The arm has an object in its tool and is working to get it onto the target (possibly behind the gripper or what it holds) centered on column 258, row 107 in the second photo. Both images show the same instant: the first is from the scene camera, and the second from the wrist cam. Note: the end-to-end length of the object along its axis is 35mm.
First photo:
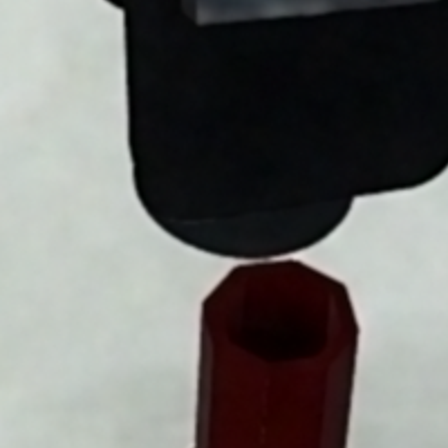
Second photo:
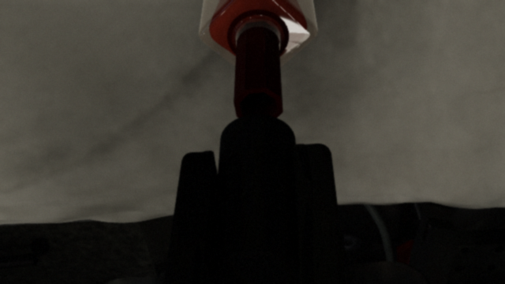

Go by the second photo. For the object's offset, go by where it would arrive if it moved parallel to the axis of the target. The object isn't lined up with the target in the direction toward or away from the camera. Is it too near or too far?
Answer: Too near
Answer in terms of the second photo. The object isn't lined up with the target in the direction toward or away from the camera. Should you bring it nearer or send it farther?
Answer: Farther
